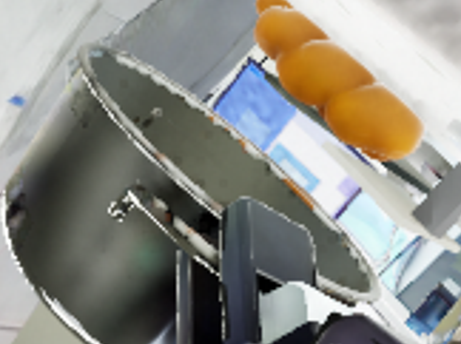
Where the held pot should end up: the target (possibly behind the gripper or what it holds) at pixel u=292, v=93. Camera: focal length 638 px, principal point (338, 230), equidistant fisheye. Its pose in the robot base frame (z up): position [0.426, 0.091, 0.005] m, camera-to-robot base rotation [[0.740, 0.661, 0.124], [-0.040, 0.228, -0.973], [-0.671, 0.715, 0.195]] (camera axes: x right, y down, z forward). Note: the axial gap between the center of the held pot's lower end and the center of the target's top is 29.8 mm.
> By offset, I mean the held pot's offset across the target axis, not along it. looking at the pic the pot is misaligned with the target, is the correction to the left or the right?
to the left
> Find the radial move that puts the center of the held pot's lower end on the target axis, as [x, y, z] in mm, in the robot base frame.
[-1.6, 0.0, 0.0]
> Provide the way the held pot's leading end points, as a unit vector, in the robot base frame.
[-0.01, -0.05, -1.00]
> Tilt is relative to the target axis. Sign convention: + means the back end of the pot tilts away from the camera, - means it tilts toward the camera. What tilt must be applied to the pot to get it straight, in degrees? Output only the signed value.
+3
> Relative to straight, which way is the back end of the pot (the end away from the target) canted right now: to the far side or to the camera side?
Camera side
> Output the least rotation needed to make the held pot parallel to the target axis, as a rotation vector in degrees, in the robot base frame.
[3, -1, 0]
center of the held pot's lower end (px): (238, 162)
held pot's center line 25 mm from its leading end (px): (192, 217)
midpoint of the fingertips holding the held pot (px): (250, 242)
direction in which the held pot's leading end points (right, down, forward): [0.66, -0.73, -0.15]
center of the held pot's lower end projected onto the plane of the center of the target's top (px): (296, 96)
